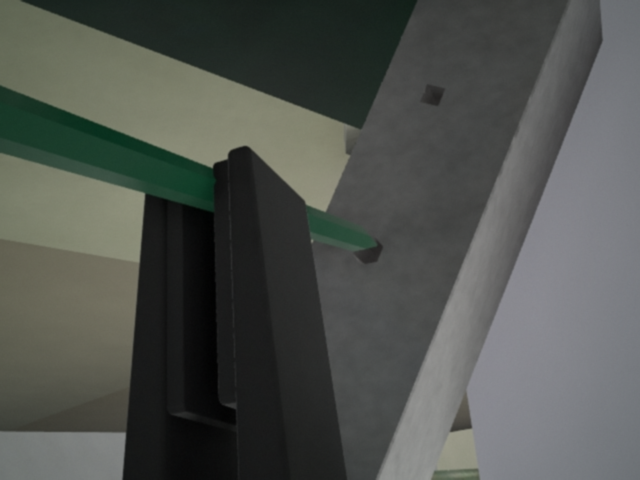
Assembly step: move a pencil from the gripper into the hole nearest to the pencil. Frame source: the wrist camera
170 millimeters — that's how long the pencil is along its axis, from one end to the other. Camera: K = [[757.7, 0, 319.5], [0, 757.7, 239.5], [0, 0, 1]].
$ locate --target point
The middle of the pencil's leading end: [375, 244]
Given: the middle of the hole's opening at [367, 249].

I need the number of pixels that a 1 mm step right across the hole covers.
3.2

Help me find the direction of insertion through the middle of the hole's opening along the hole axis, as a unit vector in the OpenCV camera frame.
[0.37, 0.29, 0.88]

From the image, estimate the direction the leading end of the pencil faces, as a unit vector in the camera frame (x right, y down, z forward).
[0.35, 0.10, 0.93]

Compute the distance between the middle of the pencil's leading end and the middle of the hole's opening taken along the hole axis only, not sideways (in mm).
2.1 mm

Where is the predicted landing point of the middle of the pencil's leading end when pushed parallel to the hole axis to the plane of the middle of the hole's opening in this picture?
[378, 246]

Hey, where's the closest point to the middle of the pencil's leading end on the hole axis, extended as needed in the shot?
[365, 247]

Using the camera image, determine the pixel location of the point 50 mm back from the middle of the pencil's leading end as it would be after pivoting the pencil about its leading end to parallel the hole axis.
[312, 184]

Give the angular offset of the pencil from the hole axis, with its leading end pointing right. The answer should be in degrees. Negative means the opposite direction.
0

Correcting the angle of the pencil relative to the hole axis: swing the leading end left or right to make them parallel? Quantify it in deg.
0°

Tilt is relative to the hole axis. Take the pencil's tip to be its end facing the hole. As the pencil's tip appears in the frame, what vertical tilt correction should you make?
Tip tilted down

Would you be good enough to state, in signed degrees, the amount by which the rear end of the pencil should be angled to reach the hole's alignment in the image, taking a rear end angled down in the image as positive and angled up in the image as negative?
-11°

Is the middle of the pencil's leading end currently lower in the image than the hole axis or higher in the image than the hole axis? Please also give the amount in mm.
Higher, 0.5 mm
